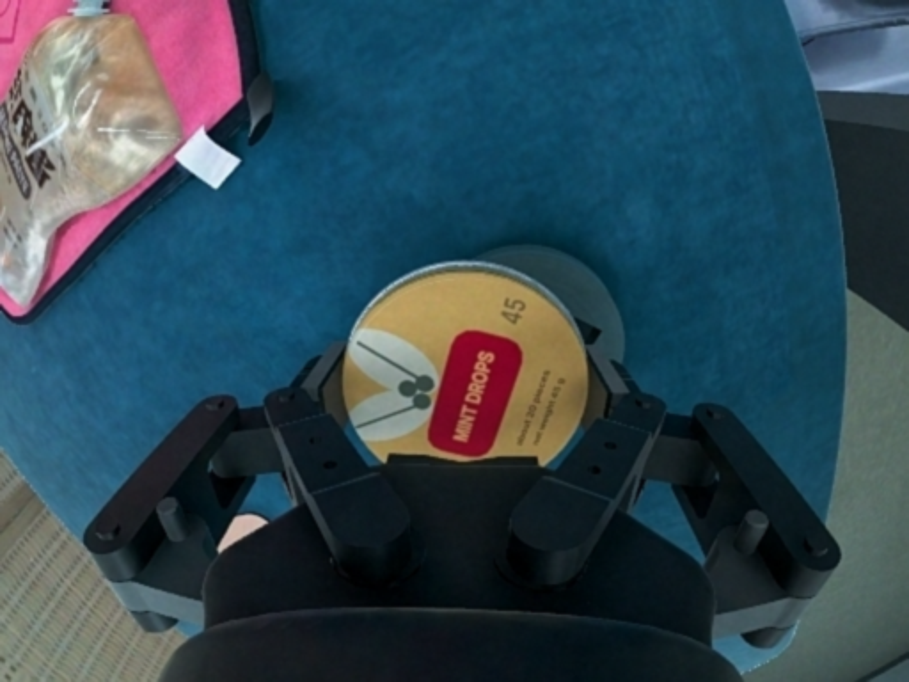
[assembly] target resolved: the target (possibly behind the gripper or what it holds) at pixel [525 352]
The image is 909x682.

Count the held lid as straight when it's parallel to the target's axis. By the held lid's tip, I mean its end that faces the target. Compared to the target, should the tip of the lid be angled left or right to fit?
Right.
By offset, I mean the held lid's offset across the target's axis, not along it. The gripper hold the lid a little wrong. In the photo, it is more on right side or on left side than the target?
Left side
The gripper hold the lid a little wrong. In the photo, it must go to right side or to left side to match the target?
Right side
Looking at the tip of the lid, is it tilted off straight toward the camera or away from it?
Away
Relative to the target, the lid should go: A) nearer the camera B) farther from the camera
B
